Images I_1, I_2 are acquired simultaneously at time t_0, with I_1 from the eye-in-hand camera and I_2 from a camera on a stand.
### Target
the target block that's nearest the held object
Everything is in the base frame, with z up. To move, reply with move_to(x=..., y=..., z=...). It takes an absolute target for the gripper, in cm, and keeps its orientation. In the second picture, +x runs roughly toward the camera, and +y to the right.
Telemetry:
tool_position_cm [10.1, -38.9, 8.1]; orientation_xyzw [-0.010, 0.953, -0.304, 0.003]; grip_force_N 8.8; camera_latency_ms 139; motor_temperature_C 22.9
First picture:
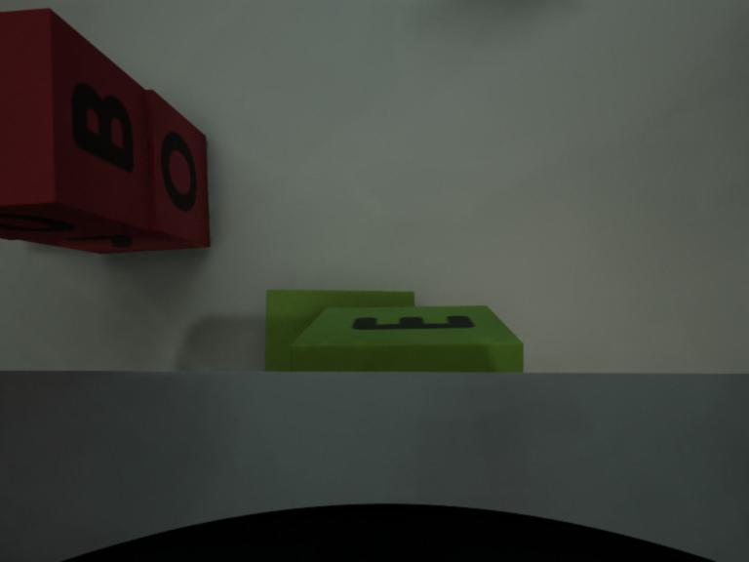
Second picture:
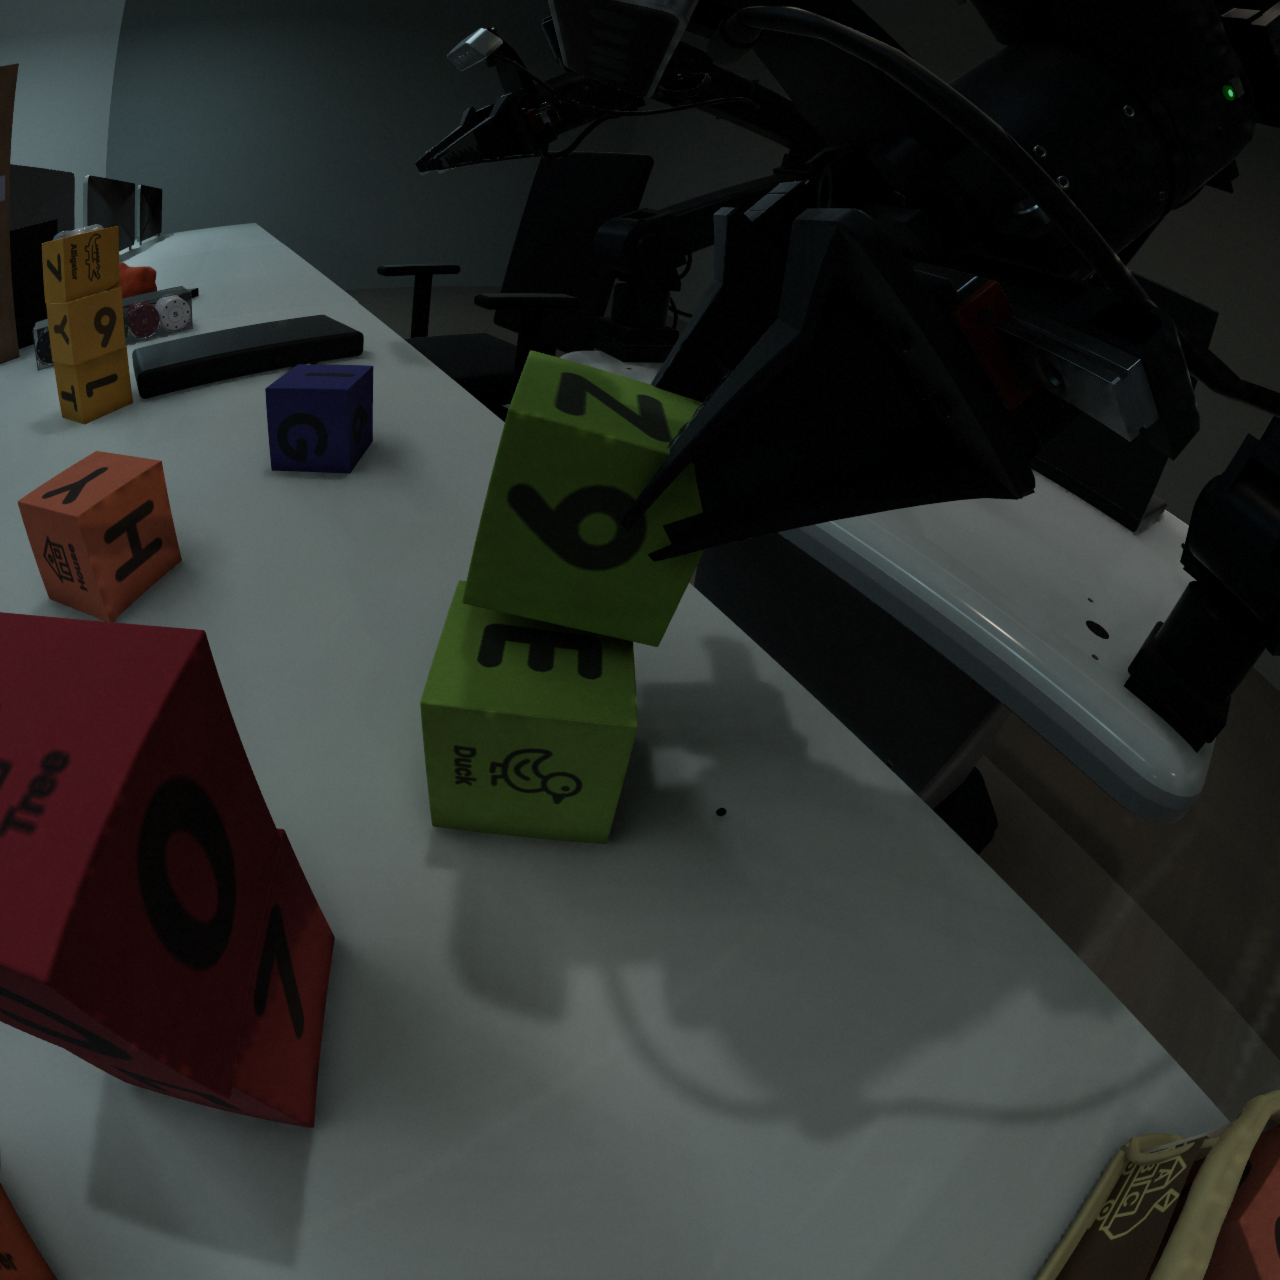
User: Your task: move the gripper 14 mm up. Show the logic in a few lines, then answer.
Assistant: Now at [10.1, -38.9, 8.1]
Move by [0.0, 0.0, 1.4]
x: 10.1 + 0.0 = 10.1
y: -38.9 + 0.0 = -38.9
z: 8.1 + 1.4 = 9.5
So: move_to(x=10.1, y=-38.9, z=9.5)

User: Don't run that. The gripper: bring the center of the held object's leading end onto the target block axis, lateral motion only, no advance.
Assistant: move_to(x=12.4, y=-39.4, z=8.1)
